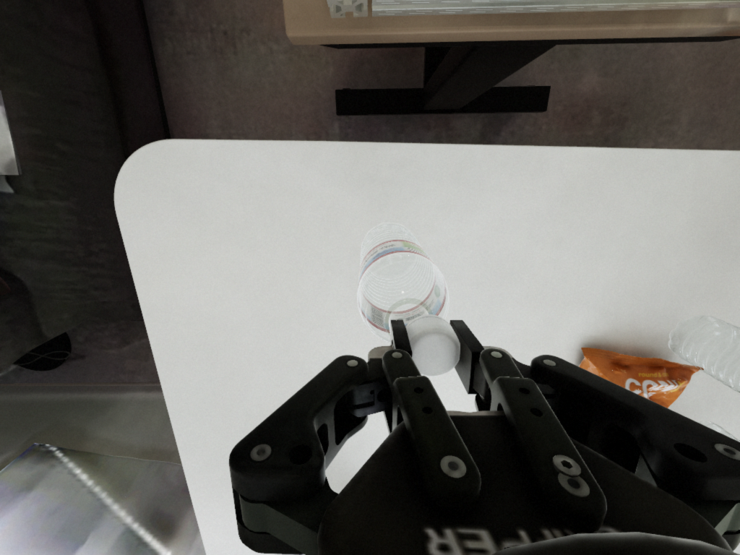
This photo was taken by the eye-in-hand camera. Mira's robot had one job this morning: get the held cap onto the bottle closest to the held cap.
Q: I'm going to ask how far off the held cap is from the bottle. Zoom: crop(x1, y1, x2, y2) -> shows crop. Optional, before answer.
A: crop(380, 260, 500, 380)
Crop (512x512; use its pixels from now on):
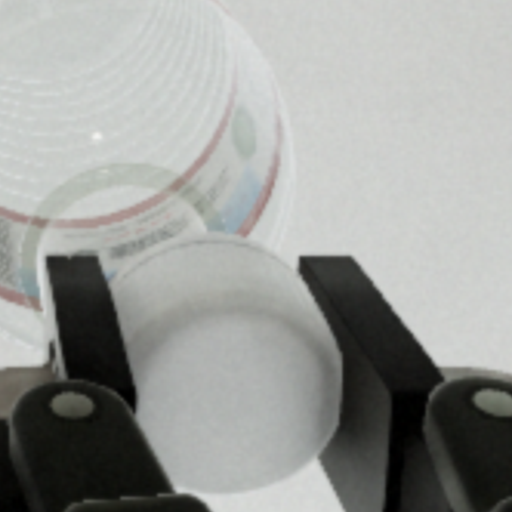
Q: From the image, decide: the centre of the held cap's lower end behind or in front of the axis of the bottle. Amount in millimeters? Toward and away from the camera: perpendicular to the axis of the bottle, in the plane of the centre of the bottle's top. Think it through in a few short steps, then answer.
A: Leading end at [203, 335], bottle at [125, 264]
Gap along the axis ≈ 18.6 mm
Pushed straight on, it lands at [177, 265]
Its miss has a component of 16.0 px away from the viewer
Scale that way ≈ 6.36 px/mm
Offset = 16.0 / 6.36 = 2.5 mm
Answer: behind, 2.5 mm
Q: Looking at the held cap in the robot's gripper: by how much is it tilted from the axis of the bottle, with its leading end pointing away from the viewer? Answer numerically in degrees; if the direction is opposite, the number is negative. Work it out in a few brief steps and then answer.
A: If it were straight, the held cap would be seen about 33° from end-on
It's seen about 30° from end-on
Its tail end leans 33 - 30 = 3° toward the viewer, so its leading end points away from the viewer
Answer: 3
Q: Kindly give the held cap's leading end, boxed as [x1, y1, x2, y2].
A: [90, 232, 316, 434]
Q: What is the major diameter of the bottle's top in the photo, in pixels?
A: 214 px
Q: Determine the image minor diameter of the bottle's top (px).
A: 188 px
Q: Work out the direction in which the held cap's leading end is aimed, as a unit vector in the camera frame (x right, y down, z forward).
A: [0.00, -0.29, 0.96]
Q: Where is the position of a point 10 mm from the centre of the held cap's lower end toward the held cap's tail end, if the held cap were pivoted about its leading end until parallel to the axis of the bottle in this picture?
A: [219, 380]
